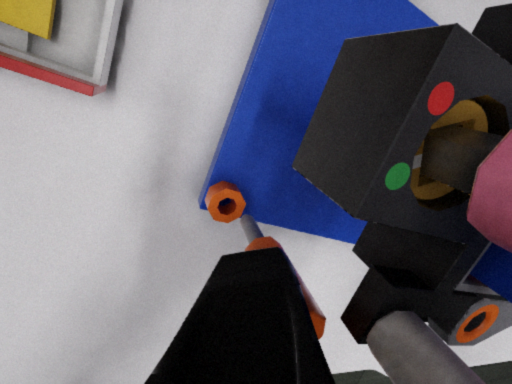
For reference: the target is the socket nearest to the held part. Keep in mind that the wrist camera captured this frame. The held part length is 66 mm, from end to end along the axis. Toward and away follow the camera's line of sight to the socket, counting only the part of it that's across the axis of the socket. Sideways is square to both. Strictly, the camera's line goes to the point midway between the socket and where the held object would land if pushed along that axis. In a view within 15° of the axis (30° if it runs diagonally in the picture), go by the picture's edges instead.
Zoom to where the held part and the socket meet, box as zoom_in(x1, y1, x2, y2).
zoom_in(170, 170, 290, 290)
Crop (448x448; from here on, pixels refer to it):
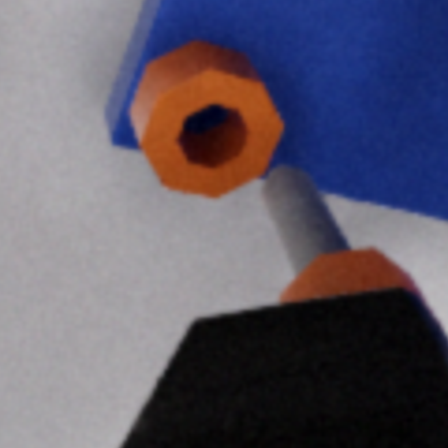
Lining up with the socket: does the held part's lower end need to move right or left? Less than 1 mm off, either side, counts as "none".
left
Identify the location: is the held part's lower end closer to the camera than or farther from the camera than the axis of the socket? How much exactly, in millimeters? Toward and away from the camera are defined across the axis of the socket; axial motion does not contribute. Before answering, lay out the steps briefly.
Leading end at [280, 176], socket at [213, 136]
Gap along the axis ≈ 21.6 mm
Pushed straight in, it lands at [242, 105]
Its miss has a component of 15.0 px closer to the camera
Scale that way ≈ 6.0 px/mm
Offset = 15.0 / 6.0 = 2.5 mm
=> 2.5 mm closer
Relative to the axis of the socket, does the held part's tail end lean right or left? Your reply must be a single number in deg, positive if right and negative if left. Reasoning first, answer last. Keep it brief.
Leading end at [280, 176]
20 mm back along its center line: [322, 263]
If it were straight, that would be at [325, 263]
The difference has a component of 2.5 px left
At about 9.09 px/mm, that's 2.5 / 9.09 = 0.3 mm
Its tail end leans asin(0.3 / 20) = 1° that way, so its leading end points right
=> -1
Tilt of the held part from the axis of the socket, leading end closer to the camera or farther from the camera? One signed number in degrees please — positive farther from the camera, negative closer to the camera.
1
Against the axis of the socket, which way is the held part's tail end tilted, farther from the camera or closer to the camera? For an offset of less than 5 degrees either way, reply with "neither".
neither
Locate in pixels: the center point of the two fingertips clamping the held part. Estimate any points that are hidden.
[356, 429]
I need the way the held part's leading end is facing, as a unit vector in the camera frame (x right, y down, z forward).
[-0.27, -0.39, 0.88]
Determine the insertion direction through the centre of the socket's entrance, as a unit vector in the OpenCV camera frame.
[-0.29, -0.40, 0.87]
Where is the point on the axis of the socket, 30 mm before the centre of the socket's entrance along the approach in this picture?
[261, 246]
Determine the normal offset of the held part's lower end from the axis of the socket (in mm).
6.3
